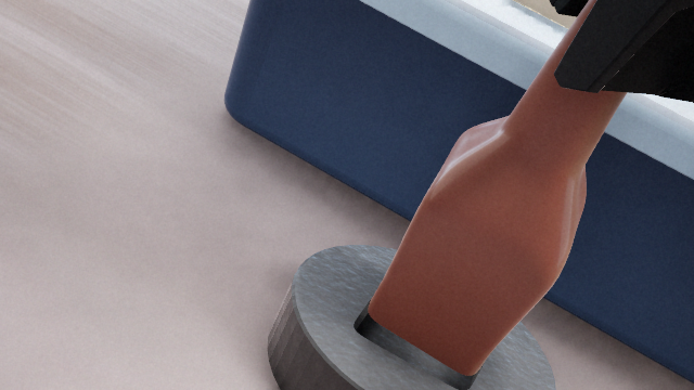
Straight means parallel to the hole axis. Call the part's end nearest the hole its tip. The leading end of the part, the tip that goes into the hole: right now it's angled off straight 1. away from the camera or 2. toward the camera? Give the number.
1
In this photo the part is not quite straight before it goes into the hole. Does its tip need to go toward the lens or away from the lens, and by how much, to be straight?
Toward the lens, 13.3°
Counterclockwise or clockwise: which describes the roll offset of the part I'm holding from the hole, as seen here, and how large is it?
Counterclockwise, 1.7°.
